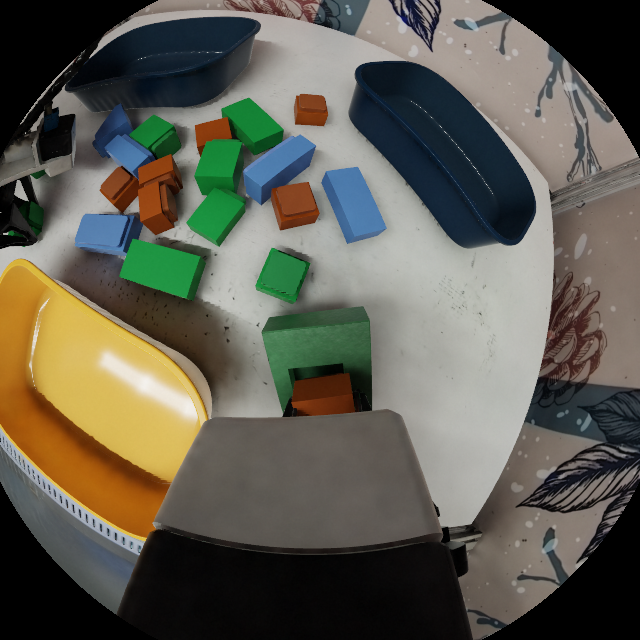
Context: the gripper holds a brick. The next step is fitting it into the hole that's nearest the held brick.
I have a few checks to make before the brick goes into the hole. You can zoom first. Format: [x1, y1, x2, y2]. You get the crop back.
[270, 320, 420, 470]
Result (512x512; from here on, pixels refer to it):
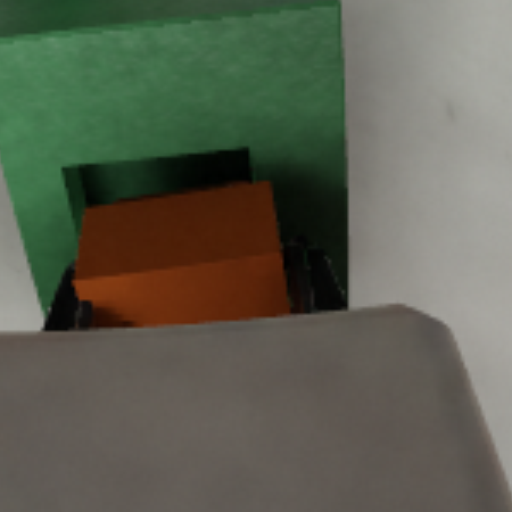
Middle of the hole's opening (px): (167, 233)
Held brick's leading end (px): (192, 246)
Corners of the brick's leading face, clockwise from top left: (104, 199), (254, 176), (273, 287), (136, 307)
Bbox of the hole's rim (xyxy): [60, 146, 264, 306]
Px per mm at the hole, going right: 5.4
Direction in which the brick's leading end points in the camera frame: [0.01, -0.39, 0.92]
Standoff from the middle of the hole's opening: 3.6 mm
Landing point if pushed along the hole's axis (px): (191, 234)

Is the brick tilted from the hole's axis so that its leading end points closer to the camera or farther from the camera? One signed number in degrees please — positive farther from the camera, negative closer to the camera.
-0.7

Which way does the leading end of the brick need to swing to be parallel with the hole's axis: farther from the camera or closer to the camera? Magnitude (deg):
0.7° farther

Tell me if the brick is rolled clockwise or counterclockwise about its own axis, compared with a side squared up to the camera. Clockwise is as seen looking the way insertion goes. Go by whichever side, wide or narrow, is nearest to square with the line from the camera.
Counterclockwise

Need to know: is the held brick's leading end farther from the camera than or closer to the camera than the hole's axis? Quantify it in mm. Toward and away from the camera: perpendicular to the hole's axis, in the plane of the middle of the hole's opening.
0.4 mm farther

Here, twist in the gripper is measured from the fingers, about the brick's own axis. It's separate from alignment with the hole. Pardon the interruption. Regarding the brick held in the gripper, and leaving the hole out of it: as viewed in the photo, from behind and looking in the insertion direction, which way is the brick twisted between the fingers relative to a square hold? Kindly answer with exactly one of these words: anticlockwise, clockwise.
anticlockwise

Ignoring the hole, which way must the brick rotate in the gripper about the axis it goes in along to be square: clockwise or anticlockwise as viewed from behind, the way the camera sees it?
clockwise

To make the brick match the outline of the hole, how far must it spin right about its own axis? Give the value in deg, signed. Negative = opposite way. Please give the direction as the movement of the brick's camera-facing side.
+3.7

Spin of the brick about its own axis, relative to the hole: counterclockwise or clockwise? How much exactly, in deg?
3.7° counterclockwise
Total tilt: 0.9°
